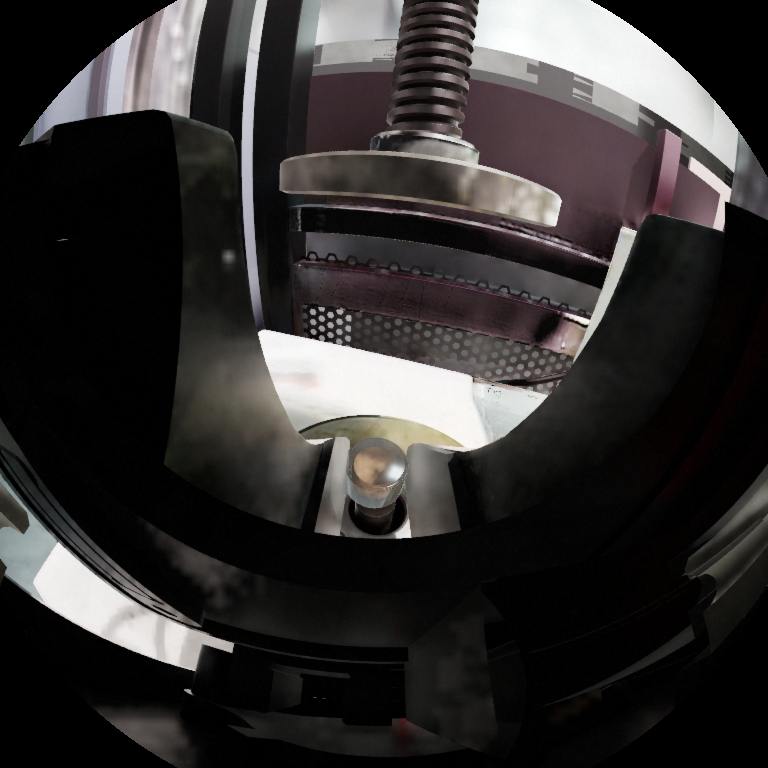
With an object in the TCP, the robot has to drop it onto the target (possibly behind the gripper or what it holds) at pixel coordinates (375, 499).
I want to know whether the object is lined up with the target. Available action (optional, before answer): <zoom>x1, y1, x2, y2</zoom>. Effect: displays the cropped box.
<zoom>330, 450, 430, 550</zoom>
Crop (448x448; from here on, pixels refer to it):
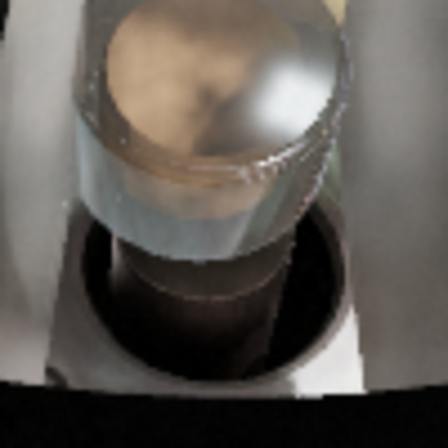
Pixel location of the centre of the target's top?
(204, 220)
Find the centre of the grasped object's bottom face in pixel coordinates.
(195, 145)
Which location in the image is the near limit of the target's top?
(195, 300)
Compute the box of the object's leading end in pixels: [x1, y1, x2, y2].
[65, 37, 324, 263]
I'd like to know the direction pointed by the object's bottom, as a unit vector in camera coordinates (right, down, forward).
[-0.09, 0.73, 0.68]
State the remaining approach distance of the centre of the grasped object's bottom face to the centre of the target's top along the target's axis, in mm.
10.4 mm
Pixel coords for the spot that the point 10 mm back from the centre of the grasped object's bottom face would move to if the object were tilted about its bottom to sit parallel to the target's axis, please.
(202, 84)
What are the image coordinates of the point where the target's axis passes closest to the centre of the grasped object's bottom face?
(211, 165)
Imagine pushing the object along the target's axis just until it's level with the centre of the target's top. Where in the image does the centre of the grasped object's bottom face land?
(189, 200)
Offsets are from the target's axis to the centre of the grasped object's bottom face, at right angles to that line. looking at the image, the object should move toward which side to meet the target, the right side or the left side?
the right side
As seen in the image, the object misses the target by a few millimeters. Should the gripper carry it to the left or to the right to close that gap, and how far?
To the right, 1.7 mm
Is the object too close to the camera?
No.
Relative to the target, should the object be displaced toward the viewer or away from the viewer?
Toward the viewer
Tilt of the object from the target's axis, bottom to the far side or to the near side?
far side
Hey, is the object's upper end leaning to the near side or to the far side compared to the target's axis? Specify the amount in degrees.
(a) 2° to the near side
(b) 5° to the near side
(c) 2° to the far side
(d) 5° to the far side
b
